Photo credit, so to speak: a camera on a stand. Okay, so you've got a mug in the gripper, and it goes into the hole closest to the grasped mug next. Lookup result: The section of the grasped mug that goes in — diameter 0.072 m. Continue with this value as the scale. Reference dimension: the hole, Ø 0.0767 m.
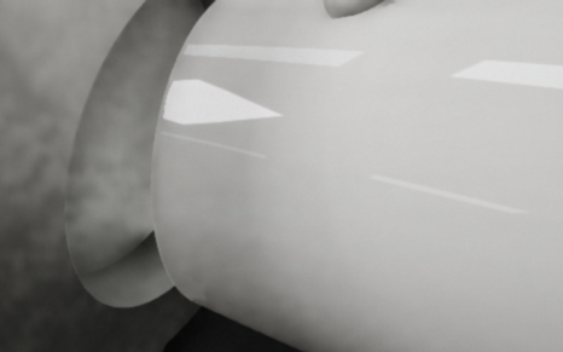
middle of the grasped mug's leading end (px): (241, 156)
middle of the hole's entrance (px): (189, 154)
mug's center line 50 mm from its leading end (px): (498, 194)
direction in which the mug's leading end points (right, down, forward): [-0.82, -0.22, 0.53]
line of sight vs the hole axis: 61°
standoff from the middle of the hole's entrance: 10.0 mm
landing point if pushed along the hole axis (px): (204, 142)
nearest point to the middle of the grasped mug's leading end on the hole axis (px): (226, 169)

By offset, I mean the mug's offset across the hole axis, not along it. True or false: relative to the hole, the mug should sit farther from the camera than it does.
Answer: False

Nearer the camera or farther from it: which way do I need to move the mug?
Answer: Nearer the camera.

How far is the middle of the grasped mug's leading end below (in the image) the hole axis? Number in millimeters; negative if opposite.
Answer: -3.8

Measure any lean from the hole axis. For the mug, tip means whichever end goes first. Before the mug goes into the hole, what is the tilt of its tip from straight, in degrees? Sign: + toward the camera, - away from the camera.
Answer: -4°

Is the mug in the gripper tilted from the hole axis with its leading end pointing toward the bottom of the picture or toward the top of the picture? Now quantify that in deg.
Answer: down, 10°

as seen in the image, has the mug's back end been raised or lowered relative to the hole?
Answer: it's been raised.
